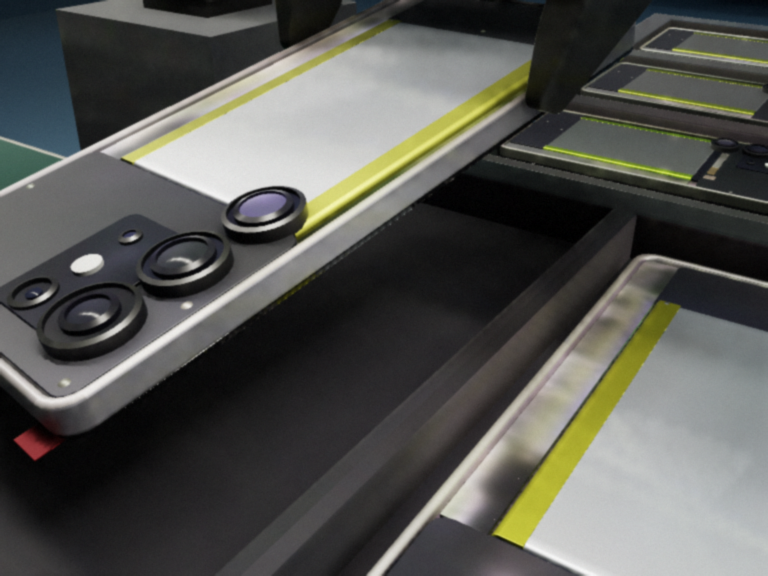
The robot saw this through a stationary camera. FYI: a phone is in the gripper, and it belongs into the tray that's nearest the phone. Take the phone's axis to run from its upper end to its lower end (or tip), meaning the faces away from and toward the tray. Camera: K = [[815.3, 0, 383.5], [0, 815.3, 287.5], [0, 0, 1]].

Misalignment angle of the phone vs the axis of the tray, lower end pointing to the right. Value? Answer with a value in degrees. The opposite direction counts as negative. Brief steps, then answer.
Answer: Lower end at (297, 157)
10 mm back along its center line: (288, 117)
If it were straight, that would be at (295, 114)
The difference has a component of 7.8 px to the left
At about 4.54 px/mm, that's 7.8 / 4.54 = 1.7 mm
Its upper end leans asin(1.7 / 10) = 10° that way, so its lower end points to the right
So: 10
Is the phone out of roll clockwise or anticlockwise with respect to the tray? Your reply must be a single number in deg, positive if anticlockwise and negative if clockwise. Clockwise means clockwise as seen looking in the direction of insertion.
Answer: -10
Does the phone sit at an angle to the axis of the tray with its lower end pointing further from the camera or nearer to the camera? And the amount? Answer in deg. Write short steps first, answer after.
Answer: Lower end at (297, 157)
10 mm back along its center line: (288, 117)
If it were straight, that would be at (295, 114)
The difference has a component of 1.6 px nearer to the camera
At about 1.35 px/mm, that's 1.6 / 1.35 = 1.2 mm
Its upper end leans asin(1.2 / 10) = 7° that way, so its lower end points further from the camera
So: 7° further
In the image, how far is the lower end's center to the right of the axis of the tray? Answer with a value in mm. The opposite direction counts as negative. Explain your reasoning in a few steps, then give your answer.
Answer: Lower end at (297, 157), tray at (281, 288)
Gap along the axis ≈ 26.2 mm
Pushed straight in, it lands at (302, 260)
Its miss has a component of 22.1 px to the right
Scale that way ≈ 4.26 px/mm
Offset = 22.1 / 4.26 = 5.2 mm
So: 5.2
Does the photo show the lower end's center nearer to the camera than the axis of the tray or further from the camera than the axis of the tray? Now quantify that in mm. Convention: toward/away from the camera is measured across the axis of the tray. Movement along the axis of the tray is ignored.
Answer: 13.6 mm further
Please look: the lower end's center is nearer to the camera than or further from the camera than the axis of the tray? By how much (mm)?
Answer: 13.6 mm further
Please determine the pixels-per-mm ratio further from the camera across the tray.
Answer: 2.1
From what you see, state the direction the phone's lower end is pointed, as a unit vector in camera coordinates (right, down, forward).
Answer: [0.15, 0.79, 0.59]
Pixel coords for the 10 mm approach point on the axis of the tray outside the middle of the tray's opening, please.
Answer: (279, 248)
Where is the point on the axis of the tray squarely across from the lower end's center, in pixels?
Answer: (275, 180)
